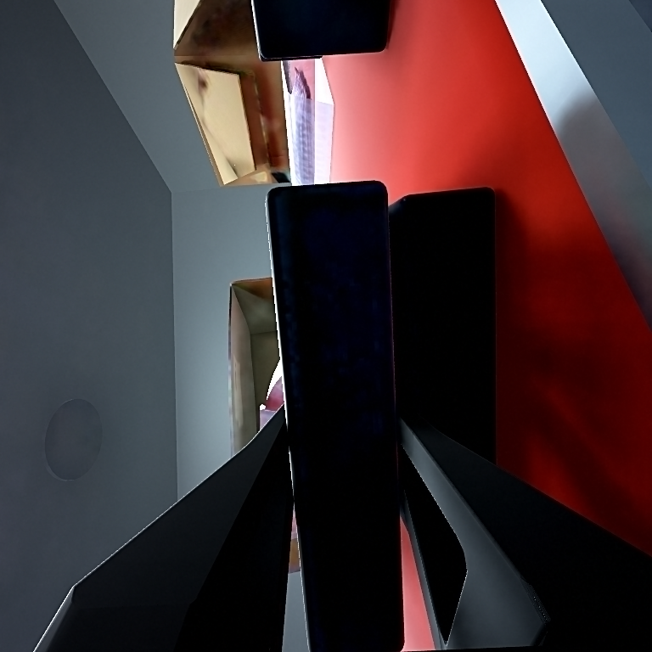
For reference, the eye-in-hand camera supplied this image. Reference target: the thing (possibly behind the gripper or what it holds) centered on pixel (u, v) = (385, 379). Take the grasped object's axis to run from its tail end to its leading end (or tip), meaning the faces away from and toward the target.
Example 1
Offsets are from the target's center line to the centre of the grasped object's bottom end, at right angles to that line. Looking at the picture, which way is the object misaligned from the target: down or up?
Down
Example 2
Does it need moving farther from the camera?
Yes.
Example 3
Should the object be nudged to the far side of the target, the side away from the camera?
Yes
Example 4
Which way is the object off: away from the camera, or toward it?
toward
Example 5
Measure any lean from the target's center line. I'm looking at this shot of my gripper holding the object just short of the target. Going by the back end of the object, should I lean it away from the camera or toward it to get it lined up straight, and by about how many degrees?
Toward the camera, 4.0°
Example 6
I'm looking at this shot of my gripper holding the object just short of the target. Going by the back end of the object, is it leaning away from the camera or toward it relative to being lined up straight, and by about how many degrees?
Away from the camera, 4.0°
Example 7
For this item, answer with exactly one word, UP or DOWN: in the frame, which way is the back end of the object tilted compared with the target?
UP
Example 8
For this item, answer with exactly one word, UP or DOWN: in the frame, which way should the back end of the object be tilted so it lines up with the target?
DOWN
